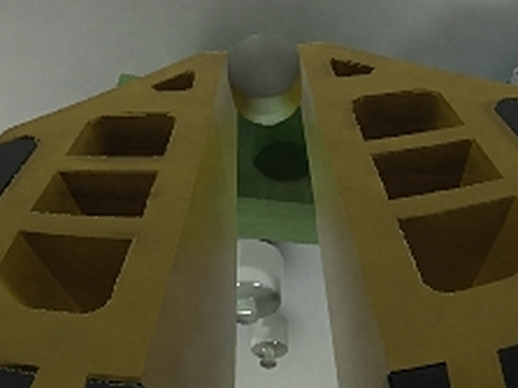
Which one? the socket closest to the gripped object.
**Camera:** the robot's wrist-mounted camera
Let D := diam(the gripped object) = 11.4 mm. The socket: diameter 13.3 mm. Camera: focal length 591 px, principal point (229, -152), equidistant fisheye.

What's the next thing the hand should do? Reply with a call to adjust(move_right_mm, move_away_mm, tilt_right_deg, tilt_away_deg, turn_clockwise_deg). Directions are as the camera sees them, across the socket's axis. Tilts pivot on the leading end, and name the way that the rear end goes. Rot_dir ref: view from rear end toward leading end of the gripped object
adjust(3.0, -3.0, 3, 2, 0)

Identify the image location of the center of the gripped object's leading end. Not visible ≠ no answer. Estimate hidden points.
(270, 114)

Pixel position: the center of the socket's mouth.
(285, 149)

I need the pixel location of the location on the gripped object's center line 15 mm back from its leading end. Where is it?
(264, 76)

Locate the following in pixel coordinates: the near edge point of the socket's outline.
(285, 182)

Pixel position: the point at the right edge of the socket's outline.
(322, 148)

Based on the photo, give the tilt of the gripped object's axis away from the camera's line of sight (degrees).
24°

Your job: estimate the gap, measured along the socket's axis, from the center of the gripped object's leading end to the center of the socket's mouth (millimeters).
9.1 mm

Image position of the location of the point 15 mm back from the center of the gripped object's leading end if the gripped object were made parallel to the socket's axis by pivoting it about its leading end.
(269, 72)

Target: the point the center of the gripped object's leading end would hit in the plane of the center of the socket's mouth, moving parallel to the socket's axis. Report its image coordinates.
(270, 134)

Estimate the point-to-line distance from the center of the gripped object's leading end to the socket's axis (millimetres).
4.2 mm
